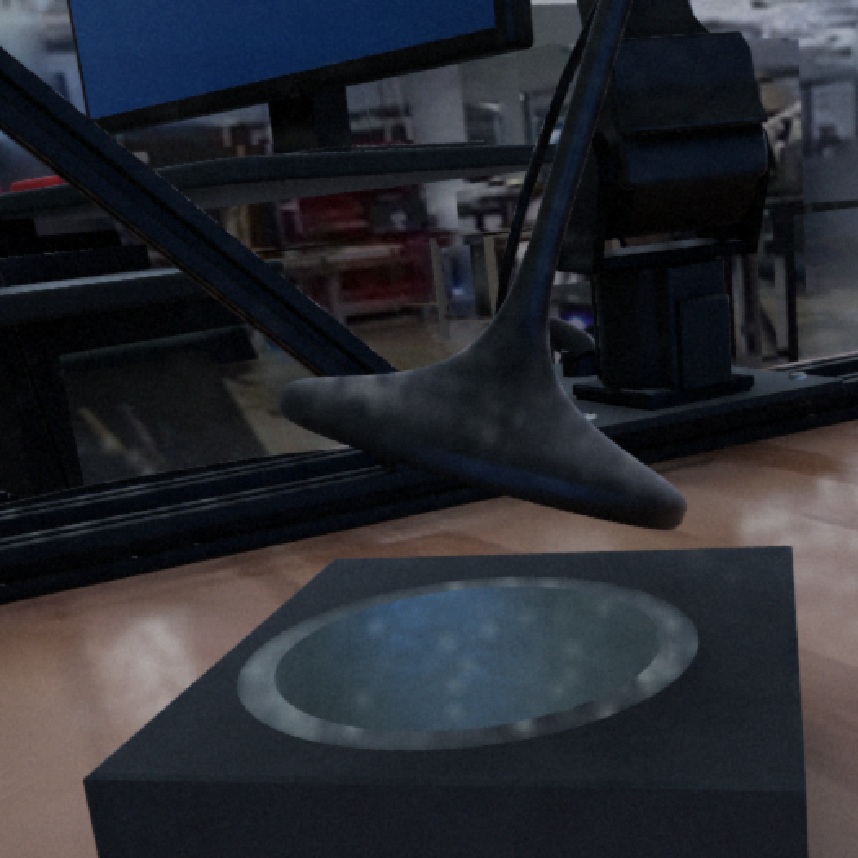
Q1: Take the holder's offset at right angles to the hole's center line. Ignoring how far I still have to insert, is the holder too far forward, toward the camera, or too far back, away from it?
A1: It's too far forward.
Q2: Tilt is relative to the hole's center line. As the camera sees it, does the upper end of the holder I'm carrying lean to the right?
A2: Yes
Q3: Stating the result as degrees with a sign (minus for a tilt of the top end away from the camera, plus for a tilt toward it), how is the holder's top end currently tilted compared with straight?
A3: -6.9°
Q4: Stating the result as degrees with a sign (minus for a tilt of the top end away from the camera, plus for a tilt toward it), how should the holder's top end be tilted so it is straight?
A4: +6.9°
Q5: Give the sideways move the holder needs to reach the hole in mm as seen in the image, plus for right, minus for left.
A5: -5.5 mm
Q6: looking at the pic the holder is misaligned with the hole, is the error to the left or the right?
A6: to the right
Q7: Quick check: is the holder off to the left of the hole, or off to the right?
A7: It's off to the right.
